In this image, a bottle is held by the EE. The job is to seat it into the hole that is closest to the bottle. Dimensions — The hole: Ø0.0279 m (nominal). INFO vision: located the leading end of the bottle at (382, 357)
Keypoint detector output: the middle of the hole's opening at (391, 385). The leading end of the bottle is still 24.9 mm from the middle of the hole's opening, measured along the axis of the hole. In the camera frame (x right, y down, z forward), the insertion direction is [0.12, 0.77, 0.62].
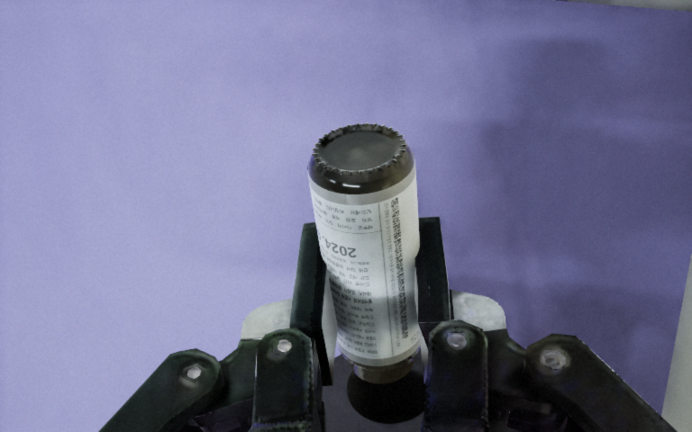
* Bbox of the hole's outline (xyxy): [346, 350, 436, 423]
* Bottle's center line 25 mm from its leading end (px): (375, 293)
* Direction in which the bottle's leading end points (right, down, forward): [0.10, 0.78, 0.61]
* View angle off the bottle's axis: 41 deg
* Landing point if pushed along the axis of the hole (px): (389, 411)

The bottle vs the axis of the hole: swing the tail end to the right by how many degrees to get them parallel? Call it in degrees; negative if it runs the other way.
-1

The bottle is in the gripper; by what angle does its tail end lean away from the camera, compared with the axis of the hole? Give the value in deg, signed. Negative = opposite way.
1

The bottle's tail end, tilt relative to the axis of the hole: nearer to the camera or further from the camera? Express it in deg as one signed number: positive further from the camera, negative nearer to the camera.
1

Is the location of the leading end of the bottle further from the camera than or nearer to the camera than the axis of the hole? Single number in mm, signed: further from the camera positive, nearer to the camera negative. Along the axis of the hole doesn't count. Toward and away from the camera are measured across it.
-9.4

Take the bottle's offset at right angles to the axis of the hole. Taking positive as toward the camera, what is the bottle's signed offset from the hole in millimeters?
+9.4 mm

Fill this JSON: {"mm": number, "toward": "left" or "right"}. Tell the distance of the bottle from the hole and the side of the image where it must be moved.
{"mm": 1.5, "toward": "right"}

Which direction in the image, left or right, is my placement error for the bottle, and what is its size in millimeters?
Left, 1.5 mm
